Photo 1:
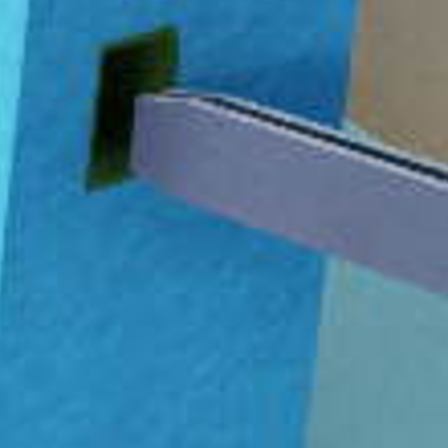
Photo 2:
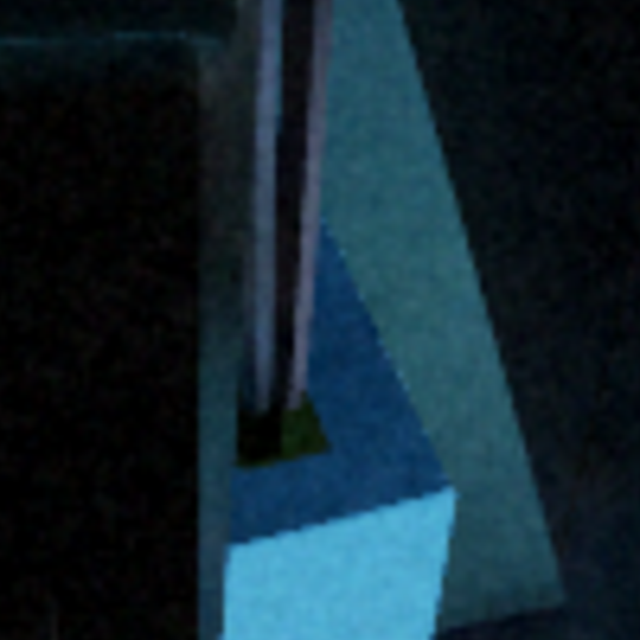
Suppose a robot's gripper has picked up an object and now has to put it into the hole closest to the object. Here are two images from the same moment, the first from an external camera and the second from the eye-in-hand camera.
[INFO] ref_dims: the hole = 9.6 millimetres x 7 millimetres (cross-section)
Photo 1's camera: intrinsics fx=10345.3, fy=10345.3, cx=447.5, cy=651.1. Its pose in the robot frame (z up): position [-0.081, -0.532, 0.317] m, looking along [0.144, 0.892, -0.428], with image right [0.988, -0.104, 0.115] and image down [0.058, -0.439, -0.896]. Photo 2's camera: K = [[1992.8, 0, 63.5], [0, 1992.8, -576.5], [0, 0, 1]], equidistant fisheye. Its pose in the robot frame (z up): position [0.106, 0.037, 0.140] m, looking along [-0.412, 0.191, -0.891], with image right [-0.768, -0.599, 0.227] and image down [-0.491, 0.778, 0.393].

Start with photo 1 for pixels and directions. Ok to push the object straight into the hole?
Not yet. Tilt the object's tail end 5 degrees down in the image, pivoting on its leading end. Turn it 4 degrees counterclockwise, as seen from its tail end. Then guide it straight in.

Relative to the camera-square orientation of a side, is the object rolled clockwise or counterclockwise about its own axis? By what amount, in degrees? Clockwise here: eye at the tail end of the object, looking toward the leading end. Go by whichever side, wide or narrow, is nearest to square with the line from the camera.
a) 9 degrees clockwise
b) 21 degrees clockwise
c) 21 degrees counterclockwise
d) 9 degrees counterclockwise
c
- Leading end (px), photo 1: (153, 129)
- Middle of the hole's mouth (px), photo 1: (133, 107)
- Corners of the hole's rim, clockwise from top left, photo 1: (104, 52), (177, 31), (162, 161), (90, 182)
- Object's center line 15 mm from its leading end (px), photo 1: (315, 187)
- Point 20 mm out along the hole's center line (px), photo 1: (343, 208)
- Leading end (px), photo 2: (267, 385)
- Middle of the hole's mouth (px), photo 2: (262, 410)
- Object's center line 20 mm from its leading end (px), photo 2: (275, 237)
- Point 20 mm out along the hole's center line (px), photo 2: (268, 248)
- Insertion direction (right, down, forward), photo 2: [0.04, 0.91, 0.41]
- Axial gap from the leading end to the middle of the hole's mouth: 2.5 mm
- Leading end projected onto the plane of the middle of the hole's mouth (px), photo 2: (266, 404)
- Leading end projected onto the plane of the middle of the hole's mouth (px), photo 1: (127, 116)
